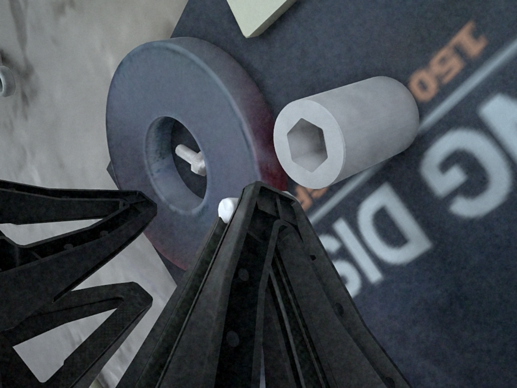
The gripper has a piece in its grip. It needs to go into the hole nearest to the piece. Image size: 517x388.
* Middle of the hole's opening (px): [306, 145]
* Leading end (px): [289, 210]
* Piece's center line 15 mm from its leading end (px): [245, 211]
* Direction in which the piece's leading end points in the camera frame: [0.73, 0.01, 0.68]
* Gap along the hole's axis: 10.7 mm
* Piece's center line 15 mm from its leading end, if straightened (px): [248, 230]
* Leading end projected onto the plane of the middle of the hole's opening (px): [316, 198]

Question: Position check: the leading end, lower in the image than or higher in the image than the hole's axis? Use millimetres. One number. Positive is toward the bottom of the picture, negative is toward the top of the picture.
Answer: 13.7

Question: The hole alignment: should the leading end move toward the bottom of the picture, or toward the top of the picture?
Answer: Up

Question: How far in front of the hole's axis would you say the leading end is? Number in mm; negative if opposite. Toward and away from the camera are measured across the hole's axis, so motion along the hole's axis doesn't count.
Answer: -4.4

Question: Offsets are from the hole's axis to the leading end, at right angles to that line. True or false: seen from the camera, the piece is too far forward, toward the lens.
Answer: False

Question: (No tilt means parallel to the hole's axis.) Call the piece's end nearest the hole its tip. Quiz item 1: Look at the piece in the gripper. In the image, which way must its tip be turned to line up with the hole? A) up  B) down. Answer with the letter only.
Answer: A

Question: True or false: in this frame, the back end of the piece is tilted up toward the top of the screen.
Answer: True
